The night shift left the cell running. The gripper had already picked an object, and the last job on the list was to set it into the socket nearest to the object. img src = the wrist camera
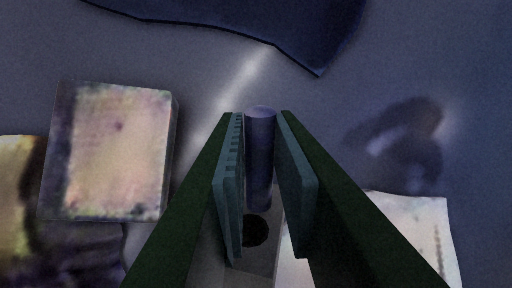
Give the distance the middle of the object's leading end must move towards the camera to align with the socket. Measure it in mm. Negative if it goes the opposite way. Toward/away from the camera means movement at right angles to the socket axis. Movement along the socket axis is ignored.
0.5

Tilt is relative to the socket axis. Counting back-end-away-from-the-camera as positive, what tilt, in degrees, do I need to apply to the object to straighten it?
5 degrees

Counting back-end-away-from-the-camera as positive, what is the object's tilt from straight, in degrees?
-5 degrees
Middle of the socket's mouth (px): (249, 228)
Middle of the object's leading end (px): (259, 204)
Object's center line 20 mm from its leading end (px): (259, 168)
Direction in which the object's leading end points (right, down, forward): [0.00, 0.90, 0.43]
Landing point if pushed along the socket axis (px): (258, 228)
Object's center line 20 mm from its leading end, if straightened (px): (260, 166)
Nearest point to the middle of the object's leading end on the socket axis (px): (249, 205)
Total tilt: 5°
